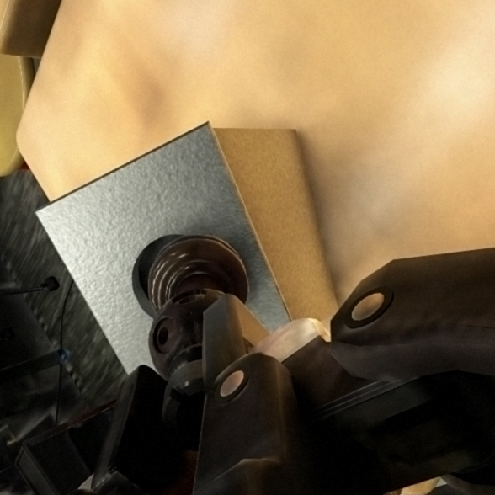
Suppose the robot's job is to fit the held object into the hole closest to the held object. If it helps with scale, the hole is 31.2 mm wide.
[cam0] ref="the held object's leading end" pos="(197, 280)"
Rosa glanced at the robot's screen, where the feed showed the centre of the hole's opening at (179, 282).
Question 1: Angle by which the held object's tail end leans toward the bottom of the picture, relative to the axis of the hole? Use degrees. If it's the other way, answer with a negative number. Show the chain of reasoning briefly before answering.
Leading end at (197, 280)
30 mm back along its center line: (200, 317)
If it were straight, that would be at (191, 305)
The difference has a component of 12.9 px toward the bottom of the picture
At about 3.68 px/mm, that's 12.9 / 3.68 = 3.5 mm
Its tail end leans asin(3.5 / 30) = 7° that way, so its leading end points toward the top of the picture
Answer: 7

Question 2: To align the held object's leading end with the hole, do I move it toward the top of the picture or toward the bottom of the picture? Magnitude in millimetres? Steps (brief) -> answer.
Leading end at (197, 280), hole at (179, 282)
Gap along the axis ≈ 6.9 mm
Pushed straight in, it lands at (198, 276)
Its miss has a component of 6.5 px toward the top of the picture
Scale that way ≈ 3.02 px/mm
Offset = 6.5 / 3.02 = 2.2 mm
Answer: 2.2 mm down

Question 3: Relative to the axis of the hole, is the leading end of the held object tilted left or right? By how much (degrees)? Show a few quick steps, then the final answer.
Leading end at (197, 280)
30 mm back along its center line: (200, 317)
If it were straight, that would be at (191, 305)
The difference has a component of 9.1 px right
At about 3.77 px/mm, that's 9.1 / 3.77 = 2.4 mm
Its tail end leans asin(2.4 / 30) = 5° that way, so its leading end points left
Answer: 5° left

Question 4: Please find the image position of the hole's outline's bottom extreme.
(180, 328)

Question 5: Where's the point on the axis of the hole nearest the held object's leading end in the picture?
(177, 287)
